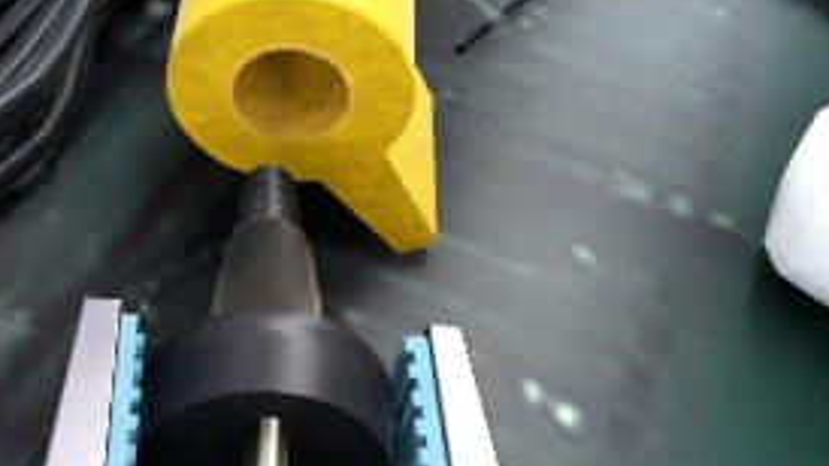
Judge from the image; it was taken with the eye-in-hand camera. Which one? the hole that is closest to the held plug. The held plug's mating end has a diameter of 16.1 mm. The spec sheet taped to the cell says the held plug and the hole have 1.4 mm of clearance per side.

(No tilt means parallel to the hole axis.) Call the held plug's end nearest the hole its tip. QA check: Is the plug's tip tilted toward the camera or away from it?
The tip is tilted 10° away from the camera.
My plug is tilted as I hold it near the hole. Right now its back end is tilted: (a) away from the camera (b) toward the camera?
b
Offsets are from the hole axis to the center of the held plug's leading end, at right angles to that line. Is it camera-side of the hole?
No.
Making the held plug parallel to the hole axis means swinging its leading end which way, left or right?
right
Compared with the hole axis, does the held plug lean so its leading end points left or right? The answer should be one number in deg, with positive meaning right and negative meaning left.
-3
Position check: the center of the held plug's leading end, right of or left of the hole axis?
left
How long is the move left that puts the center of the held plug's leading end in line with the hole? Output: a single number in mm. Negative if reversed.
-2.1
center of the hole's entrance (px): [290, 94]
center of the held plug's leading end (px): [269, 175]
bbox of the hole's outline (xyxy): [232, 49, 348, 137]
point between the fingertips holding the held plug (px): [264, 388]
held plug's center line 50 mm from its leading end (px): [264, 395]
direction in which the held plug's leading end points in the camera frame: [-0.04, -0.57, 0.82]
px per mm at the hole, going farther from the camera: 4.7
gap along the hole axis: 6.9 mm
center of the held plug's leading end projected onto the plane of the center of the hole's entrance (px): [272, 146]
